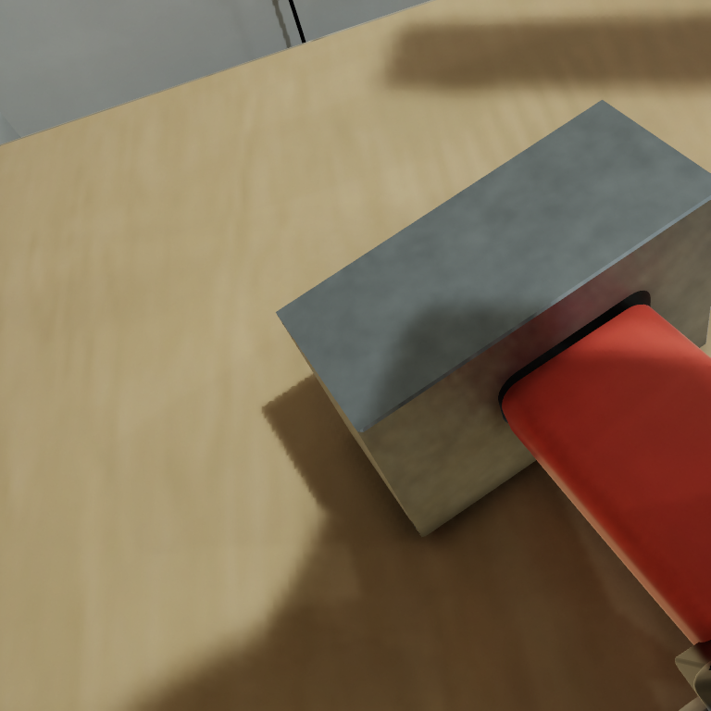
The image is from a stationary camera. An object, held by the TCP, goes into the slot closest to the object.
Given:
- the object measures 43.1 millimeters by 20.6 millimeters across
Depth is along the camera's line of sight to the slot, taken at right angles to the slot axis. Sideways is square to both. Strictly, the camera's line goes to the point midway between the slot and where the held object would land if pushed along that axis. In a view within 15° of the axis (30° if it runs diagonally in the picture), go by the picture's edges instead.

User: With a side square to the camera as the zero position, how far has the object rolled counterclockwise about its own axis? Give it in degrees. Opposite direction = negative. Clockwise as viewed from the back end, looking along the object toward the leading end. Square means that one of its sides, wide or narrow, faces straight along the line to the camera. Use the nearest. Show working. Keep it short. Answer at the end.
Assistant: Across its leading end, its midline runs from (505, 419) to (653, 321)
Square to the camera, that would run from (514, 430) to (647, 307)
So it's rolled about 16° clockwise
Answer: -16
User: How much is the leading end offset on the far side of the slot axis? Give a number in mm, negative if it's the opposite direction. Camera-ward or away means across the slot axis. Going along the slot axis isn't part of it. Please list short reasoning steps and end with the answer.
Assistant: Leading end at (579, 370), slot at (576, 358)
Gap along the axis ≈ 2.2 mm
Pushed straight in, it lands at (574, 364)
Its miss has a component of 2.6 px farther from the camera
Scale that way ≈ 1.86 px/mm
Offset = 2.6 / 1.86 = 1.4 mm
Answer: +1.4
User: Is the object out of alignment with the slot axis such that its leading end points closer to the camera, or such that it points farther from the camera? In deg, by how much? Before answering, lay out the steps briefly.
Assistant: Leading end at (579, 370)
30 mm back along its center line: (662, 453)
If it were straight, that would be at (667, 459)
The difference has a component of 6.7 px closer to the camera
At about 1.49 px/mm, that's 6.7 / 1.49 = 4.5 mm
Its back end leans asin(4.5 / 30) = 9° that way, so its leading end points farther from the camera
Answer: 9° farther
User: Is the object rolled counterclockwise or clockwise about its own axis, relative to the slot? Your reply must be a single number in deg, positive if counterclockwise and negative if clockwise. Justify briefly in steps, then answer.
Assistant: Across its leading end, its midline runs from (505, 419) to (653, 321)
Matched to the slot, that would run from (504, 416) to (653, 324)
So it's rolled about 3° counterclockwise
Answer: +3
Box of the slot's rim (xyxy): [498, 290, 650, 423]
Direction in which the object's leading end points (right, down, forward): [-0.40, -0.58, 0.71]
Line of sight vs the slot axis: 64°
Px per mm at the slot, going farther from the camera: 1.9
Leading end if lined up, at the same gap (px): (582, 364)
